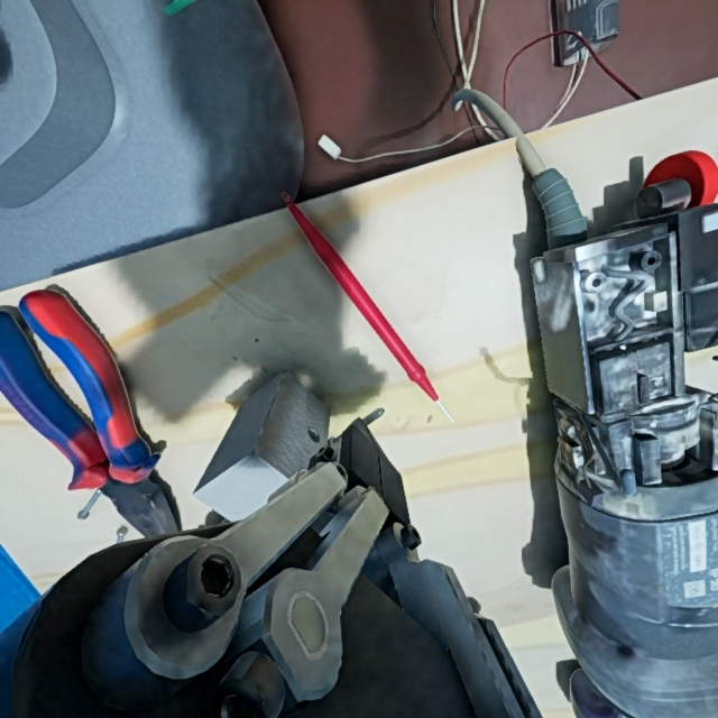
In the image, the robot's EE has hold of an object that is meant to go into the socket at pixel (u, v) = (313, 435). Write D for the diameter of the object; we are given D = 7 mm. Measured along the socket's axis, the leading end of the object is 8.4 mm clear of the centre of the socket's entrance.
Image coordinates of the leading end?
(330, 446)

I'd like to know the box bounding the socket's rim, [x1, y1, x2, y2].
[308, 427, 319, 442]

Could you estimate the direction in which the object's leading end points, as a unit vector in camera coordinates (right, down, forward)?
[-0.74, 0.59, 0.33]

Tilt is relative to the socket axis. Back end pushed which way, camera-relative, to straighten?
Away from the camera.

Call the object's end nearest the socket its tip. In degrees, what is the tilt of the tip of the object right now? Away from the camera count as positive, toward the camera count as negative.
+4.2°

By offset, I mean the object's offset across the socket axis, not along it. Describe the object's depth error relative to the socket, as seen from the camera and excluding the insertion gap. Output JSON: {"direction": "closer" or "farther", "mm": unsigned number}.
{"direction": "closer", "mm": 6.8}

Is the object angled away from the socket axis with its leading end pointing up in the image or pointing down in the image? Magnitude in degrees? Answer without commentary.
down, 2.0°

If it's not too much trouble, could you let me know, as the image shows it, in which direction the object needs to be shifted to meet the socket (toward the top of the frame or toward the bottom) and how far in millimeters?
Toward the top of the frame, 8.8 mm

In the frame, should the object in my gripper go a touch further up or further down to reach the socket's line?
up
